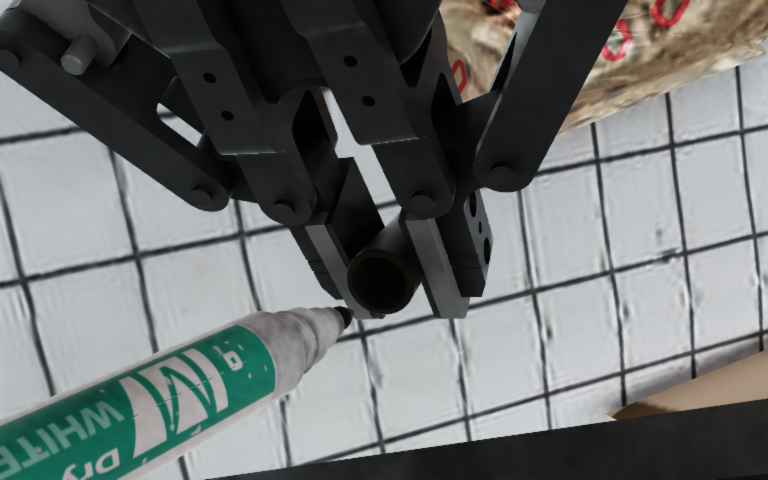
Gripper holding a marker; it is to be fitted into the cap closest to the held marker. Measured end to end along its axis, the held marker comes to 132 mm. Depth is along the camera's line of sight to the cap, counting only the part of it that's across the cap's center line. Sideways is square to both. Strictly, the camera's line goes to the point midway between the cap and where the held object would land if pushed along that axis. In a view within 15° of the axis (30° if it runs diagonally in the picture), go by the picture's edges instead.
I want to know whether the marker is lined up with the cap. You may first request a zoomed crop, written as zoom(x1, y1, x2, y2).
zoom(260, 200, 460, 400)
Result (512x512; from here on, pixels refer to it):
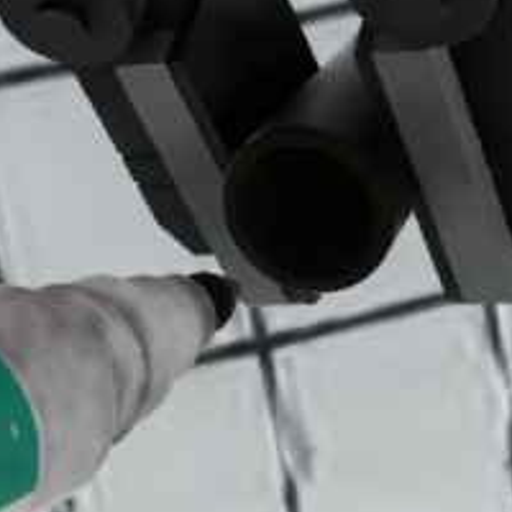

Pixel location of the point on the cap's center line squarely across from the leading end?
(228, 312)

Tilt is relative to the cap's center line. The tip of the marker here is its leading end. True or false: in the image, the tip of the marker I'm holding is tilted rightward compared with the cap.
True

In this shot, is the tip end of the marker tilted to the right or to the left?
It's tilted to the right.

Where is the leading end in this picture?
(234, 287)

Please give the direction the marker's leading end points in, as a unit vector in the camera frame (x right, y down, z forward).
[0.49, -0.19, 0.85]

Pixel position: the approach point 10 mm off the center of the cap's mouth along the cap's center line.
(267, 262)

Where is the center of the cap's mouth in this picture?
(305, 213)

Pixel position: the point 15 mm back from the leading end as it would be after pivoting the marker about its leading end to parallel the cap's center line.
(164, 376)

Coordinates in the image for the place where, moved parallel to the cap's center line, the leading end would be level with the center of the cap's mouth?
(311, 190)

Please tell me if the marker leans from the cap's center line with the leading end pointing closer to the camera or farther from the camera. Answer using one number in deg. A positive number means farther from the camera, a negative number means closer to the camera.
1

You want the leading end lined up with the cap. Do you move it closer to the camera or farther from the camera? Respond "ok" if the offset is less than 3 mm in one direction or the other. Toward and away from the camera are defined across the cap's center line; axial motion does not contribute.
ok

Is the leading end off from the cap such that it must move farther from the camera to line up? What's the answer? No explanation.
Yes

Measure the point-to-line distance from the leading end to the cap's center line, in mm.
2.4
